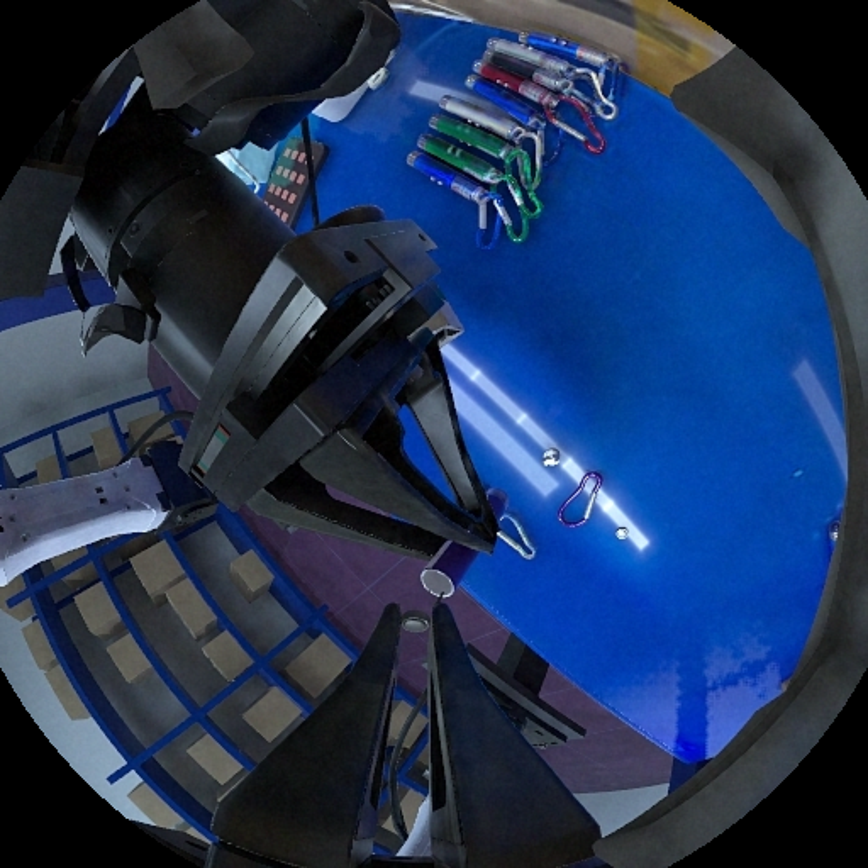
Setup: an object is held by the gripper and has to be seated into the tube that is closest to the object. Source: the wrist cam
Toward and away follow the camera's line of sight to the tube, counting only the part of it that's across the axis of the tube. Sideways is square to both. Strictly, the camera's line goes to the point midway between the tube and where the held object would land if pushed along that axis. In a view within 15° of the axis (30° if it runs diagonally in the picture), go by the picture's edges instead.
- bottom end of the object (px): [415, 617]
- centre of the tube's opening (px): [437, 583]
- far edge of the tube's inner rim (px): [431, 591]
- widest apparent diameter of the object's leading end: 28 px
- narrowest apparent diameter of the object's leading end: 16 px
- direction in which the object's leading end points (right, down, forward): [0.02, -0.39, 0.92]
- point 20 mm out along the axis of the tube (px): [404, 624]
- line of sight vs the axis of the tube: 51.9°
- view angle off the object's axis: 54.3°
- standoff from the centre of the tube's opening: 13.5 mm
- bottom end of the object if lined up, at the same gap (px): [416, 610]
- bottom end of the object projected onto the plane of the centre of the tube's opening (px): [436, 590]
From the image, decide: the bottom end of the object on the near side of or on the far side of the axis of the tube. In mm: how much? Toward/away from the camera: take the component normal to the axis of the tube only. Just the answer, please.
3.7 mm to the far side
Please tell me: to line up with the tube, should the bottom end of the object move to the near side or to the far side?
near side
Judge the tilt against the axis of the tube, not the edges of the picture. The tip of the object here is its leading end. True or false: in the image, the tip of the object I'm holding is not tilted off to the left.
False
